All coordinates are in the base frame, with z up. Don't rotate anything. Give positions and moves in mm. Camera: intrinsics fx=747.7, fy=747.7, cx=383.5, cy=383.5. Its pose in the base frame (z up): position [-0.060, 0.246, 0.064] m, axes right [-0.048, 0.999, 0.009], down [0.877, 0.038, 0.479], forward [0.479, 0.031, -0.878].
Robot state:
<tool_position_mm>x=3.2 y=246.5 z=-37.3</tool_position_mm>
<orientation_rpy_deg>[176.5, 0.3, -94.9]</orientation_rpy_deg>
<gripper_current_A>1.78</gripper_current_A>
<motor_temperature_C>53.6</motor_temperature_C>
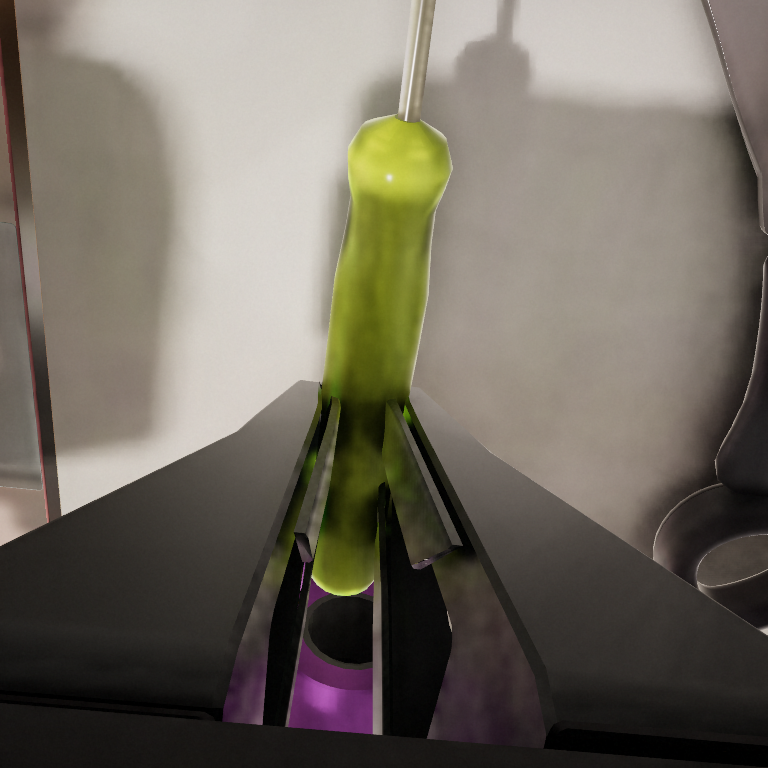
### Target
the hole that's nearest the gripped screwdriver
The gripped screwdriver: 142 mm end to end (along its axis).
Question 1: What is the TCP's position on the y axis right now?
246.5 mm
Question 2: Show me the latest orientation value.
[176.5, 0.3, -94.9]
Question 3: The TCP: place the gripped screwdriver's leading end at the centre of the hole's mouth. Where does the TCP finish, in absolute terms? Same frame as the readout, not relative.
x=21.5 y=248.5 z=-44.1
